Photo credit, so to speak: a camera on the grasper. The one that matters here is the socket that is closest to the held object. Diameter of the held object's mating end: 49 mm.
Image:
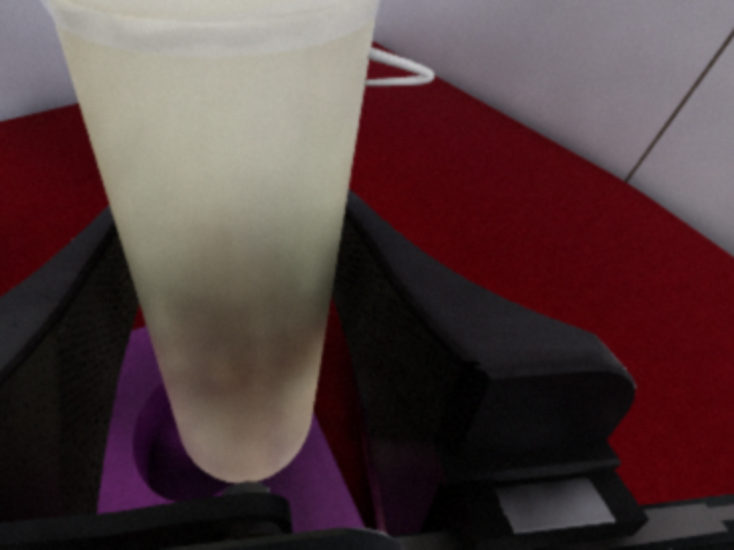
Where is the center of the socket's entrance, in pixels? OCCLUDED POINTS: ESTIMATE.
[195, 427]
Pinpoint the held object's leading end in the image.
[245, 406]
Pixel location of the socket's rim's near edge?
[205, 499]
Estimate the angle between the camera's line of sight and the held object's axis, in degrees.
23.0 degrees
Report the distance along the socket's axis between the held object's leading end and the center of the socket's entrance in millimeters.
27.2 mm
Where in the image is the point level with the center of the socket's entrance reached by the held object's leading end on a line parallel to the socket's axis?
[247, 433]
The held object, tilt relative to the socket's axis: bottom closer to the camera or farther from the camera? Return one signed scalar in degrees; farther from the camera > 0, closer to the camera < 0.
-1.2
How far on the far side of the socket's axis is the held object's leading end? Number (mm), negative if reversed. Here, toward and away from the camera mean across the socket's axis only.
-8.5
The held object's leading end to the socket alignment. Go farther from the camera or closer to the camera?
Farther
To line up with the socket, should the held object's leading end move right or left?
Left
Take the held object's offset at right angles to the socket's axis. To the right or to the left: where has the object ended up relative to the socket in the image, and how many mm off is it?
To the right, 20.1 mm
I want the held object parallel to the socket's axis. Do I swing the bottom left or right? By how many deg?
Right, 0.7 degrees
